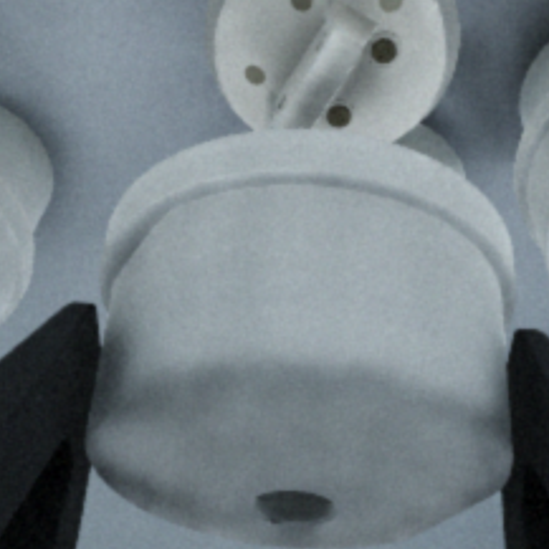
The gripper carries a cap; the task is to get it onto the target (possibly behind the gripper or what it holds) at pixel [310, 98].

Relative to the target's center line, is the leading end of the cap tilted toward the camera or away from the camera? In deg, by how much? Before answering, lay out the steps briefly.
If it were straight, the cap would be seen about 36° from end-on
It's seen about 54° from end-on
Its tail end leans 54 - 36 = 18° away from the camera, so its leading end points toward the camera
Final answer: 18° toward
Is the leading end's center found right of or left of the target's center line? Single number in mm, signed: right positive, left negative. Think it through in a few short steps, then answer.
Leading end at (307,267), target at (310,98)
Gap along the axis ≈ 45.3 mm
Pushed straight on, it lands at (325,110)
Its miss has a component of 16.1 px right
Scale that way ≈ 6.0 px/mm
Offset = 16.1 / 6.0 = 2.7 mm
Final answer: 2.7
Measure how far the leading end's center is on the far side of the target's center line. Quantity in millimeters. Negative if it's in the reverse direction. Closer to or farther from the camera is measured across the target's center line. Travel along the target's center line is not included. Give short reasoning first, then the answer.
Leading end at (307,267), target at (310,98)
Gap along the axis ≈ 45.3 mm
Pushed straight on, it lands at (325,110)
Its miss has a component of 9.8 px away from the camera
Scale that way ≈ 5.42 px/mm
Offset = 9.8 / 5.42 = 1.8 mm
Final answer: 1.8
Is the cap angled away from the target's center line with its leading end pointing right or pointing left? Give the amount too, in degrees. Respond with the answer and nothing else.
3° left
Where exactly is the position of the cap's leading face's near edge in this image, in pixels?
(331,127)
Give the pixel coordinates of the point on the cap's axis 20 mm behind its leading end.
(299,411)
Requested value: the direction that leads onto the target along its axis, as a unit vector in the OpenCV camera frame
[0.07, -0.51, 0.86]
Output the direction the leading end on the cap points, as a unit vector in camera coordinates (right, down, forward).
[0.05, -0.75, 0.66]
